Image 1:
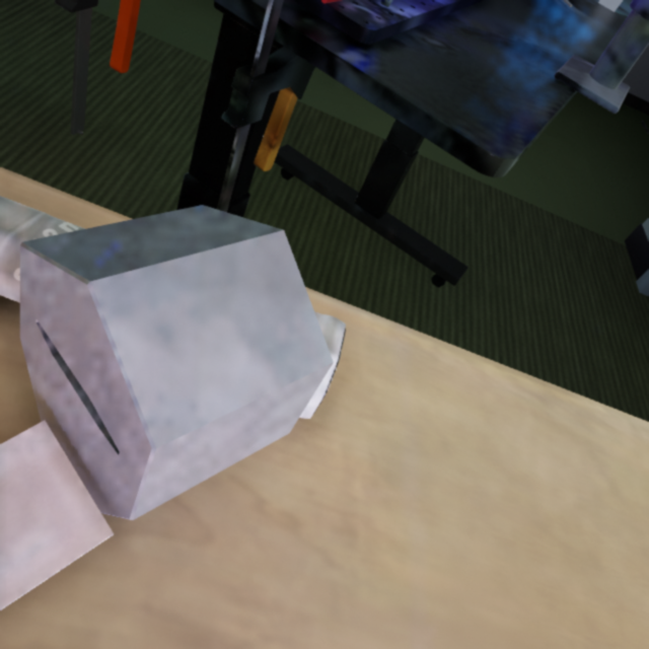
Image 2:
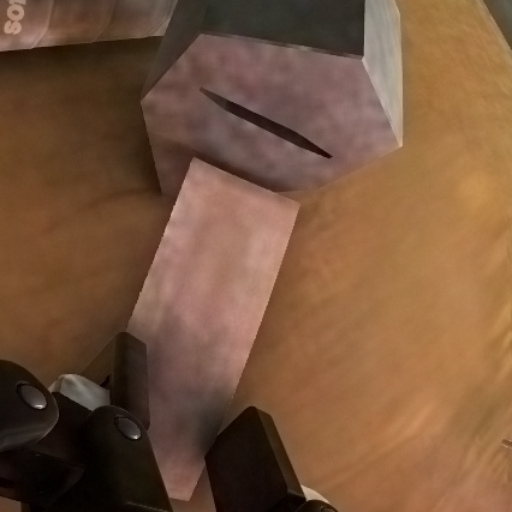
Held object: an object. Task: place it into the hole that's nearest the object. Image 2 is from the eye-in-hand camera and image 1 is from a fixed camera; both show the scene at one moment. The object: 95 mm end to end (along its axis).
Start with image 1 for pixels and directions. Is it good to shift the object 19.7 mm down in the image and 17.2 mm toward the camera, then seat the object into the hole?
No. That move goes the wrong way. Swing the object's back end 7.4° up in the image and 13.6° toward the camera, pivoting on its leading end. Shift the object 19.7 mm up in the image and 17.2 mm toward the camera. Then slide it straight in.
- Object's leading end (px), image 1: (78, 474)
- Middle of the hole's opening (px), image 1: (75, 383)
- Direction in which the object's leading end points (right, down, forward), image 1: [0.77, -0.47, 0.43]
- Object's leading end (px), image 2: (248, 181)
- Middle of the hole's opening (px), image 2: (269, 125)
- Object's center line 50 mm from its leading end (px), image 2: (187, 348)
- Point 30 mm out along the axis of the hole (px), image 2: (245, 239)
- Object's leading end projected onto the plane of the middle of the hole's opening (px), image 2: (250, 173)
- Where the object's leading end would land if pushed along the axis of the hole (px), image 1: (88, 470)
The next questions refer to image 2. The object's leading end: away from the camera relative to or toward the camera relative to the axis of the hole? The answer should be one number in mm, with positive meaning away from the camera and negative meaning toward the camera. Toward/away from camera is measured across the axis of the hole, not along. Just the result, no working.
26.1
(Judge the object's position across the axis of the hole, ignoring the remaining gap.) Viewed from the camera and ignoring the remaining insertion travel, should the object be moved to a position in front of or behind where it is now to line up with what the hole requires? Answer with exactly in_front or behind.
in_front
